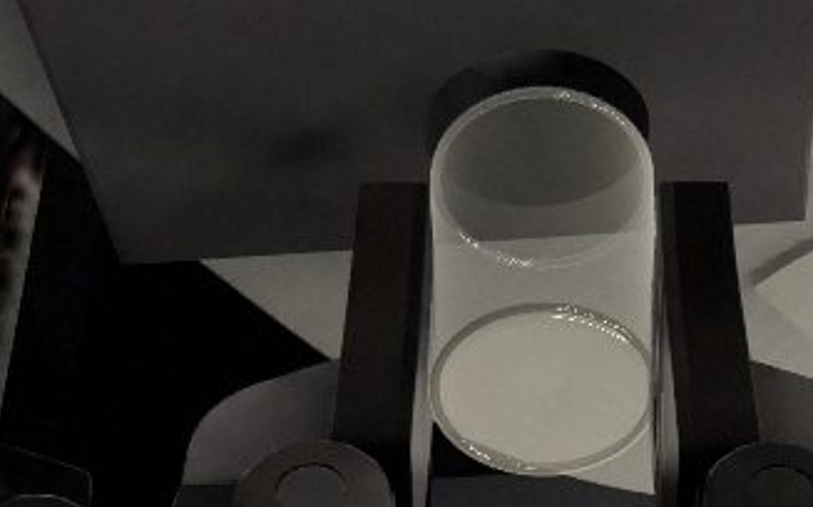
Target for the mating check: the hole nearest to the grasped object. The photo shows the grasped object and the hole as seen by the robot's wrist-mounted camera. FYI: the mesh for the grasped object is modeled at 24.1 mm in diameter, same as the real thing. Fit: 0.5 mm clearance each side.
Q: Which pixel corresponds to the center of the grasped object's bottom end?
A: (542, 178)

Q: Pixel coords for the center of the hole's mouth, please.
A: (536, 131)

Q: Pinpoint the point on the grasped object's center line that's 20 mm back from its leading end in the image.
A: (544, 298)

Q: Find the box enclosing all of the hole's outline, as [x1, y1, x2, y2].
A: [423, 49, 649, 205]

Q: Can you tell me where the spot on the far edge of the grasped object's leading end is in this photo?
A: (545, 264)

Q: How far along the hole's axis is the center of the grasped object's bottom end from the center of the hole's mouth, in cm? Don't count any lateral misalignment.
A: 0.67 cm

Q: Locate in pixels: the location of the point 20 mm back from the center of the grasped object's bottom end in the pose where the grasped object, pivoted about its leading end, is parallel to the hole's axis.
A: (548, 326)

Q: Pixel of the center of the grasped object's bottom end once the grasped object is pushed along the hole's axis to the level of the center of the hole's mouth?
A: (540, 133)

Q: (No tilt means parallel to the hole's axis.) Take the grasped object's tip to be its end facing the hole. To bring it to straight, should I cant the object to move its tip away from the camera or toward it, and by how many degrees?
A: Tip toward the camera, 11°

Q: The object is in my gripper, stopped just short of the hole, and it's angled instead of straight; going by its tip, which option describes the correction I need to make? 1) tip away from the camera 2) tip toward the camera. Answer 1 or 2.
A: 2

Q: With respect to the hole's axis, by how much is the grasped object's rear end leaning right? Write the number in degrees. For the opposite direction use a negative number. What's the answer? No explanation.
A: -1

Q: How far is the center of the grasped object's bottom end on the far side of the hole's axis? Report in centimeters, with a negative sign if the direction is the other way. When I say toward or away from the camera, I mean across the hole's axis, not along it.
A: 0.04

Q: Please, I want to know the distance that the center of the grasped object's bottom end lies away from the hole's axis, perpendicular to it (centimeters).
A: 0.06
